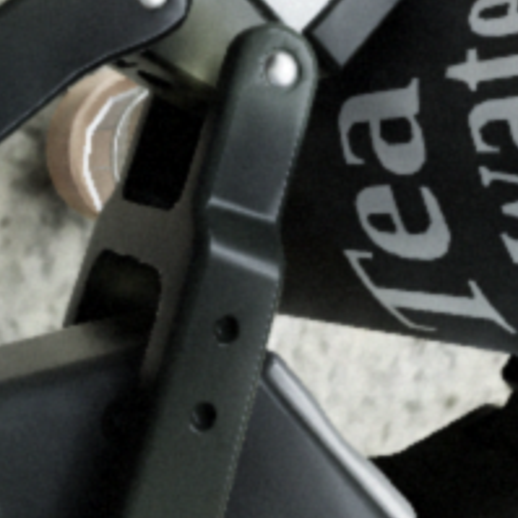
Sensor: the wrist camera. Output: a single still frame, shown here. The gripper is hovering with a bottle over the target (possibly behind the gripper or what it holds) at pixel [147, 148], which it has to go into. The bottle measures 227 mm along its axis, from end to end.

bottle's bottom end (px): (151, 160)
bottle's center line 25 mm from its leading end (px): (199, 155)
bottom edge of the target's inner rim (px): (138, 225)
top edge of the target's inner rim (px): (155, 74)
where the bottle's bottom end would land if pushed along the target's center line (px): (138, 158)
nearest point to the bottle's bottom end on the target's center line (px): (160, 150)
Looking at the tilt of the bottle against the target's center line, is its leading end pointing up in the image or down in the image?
down
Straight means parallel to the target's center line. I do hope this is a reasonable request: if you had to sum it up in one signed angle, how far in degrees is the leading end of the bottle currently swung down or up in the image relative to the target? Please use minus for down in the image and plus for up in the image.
-6°
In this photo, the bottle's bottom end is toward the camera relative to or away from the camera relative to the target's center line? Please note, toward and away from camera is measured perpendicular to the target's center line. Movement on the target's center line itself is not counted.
toward
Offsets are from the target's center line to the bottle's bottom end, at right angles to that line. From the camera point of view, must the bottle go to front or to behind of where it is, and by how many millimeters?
To behind, 2 mm
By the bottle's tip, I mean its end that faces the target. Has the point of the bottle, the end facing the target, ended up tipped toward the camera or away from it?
Toward the camera
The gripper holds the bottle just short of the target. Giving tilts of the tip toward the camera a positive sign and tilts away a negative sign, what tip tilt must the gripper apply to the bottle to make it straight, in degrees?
-5°
